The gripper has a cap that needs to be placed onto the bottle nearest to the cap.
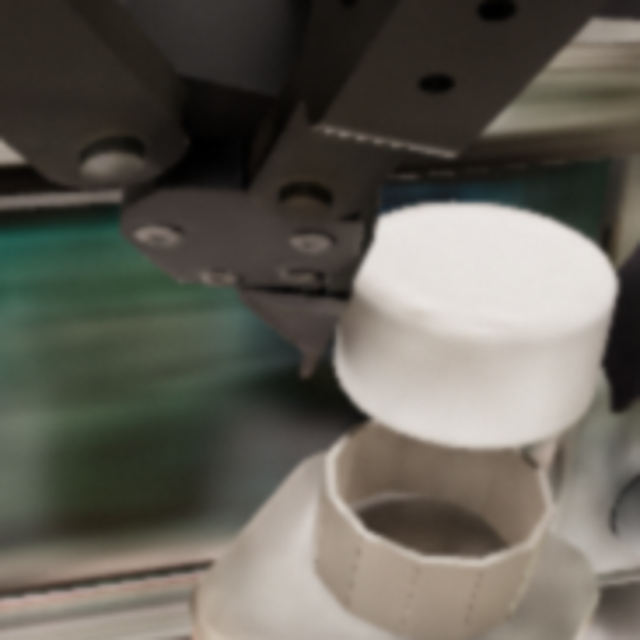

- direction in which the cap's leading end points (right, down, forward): [-0.03, 0.74, 0.68]
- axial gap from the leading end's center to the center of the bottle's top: 0.9 cm
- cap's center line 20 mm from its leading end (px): [482, 264]

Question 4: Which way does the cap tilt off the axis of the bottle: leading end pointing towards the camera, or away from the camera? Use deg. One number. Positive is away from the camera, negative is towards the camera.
-2

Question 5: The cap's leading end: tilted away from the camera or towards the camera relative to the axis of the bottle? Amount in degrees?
towards, 2°
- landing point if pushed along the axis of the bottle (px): [451, 417]
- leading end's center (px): [462, 376]
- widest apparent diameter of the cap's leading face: 260 px
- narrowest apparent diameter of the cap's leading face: 140 px
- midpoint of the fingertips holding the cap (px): [462, 336]
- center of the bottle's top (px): [439, 484]
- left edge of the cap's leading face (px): [335, 353]

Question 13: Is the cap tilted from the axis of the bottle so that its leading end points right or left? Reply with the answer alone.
right

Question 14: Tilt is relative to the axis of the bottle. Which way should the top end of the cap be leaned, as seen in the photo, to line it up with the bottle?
Right

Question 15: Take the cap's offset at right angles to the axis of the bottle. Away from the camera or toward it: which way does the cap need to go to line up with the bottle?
toward
